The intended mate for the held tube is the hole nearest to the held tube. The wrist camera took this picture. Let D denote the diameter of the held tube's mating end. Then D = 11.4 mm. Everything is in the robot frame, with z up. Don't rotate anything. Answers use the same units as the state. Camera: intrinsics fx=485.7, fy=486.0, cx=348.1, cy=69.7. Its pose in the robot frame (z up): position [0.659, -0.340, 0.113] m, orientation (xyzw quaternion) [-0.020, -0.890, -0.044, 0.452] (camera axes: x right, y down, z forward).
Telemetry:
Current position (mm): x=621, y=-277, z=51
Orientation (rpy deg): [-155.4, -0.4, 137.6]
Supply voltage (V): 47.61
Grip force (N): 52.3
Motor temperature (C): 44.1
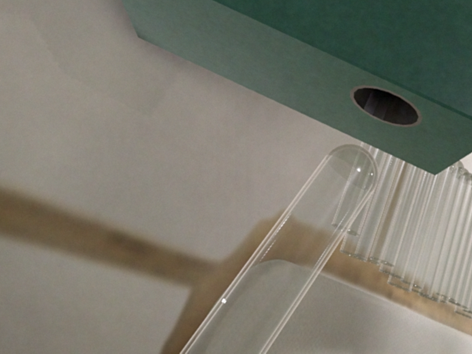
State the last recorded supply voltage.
47.61 V
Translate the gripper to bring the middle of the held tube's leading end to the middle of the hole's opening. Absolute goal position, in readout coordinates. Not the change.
x=617, y=-285, z=53
